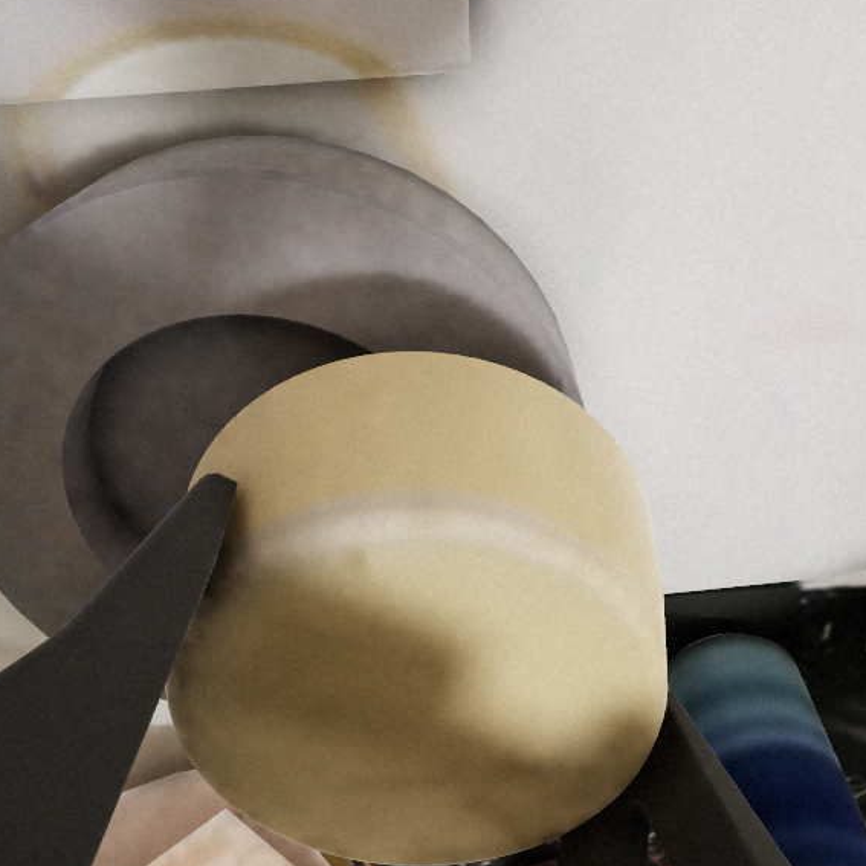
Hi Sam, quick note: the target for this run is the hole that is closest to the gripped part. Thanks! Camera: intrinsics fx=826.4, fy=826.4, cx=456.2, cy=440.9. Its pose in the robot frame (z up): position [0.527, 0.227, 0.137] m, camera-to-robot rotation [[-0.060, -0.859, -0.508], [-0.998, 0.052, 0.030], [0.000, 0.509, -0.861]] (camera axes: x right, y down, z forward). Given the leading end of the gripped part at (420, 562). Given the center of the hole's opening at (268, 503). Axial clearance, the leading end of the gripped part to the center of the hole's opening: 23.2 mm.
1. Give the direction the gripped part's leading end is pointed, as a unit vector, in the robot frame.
[0.00, 0.02, -1.00]
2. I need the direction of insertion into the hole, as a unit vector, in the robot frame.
[0.00, 0.00, -1.00]
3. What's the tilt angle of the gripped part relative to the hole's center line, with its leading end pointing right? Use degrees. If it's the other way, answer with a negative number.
-1
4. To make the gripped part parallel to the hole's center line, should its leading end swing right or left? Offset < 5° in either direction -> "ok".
ok
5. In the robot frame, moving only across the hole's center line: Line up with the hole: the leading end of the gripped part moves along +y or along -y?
+y
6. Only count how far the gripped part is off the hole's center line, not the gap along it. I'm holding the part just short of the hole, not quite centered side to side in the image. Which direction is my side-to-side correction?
Leftward.
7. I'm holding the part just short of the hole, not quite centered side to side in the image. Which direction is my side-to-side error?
Rightward.
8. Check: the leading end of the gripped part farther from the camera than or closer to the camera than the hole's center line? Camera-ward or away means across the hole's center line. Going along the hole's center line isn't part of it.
closer
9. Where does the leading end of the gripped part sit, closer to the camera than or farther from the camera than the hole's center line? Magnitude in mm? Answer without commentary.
closer, 12.1 mm
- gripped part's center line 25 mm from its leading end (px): (416, 702)
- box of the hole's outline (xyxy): [62, 315, 468, 649]
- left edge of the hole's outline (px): (60, 463)
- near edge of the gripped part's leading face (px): (477, 353)
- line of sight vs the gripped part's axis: 39°
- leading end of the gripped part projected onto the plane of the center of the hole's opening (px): (425, 472)
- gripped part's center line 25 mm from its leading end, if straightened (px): (411, 701)
